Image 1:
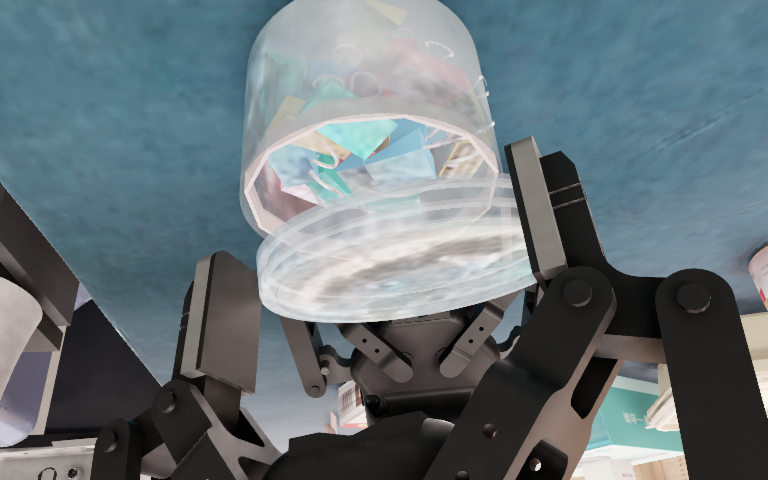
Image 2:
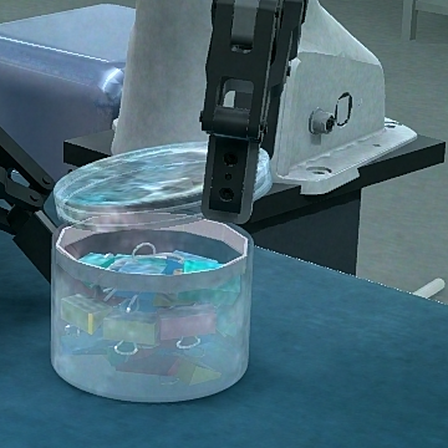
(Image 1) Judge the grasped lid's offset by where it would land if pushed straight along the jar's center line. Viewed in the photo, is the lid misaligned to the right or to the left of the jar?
Right
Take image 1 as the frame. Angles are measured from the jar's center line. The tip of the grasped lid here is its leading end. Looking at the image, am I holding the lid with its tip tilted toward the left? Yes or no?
Yes
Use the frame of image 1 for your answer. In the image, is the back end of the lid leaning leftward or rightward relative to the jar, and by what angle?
Rightward, 3.9°
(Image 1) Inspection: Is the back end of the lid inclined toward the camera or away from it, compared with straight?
The back end is inclined 10.2° away from the camera.
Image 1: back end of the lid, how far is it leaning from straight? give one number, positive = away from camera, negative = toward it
+10.2°
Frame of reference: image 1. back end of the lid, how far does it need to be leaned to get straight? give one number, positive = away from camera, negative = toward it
-10.2°
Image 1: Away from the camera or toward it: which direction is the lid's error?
Toward the camera.
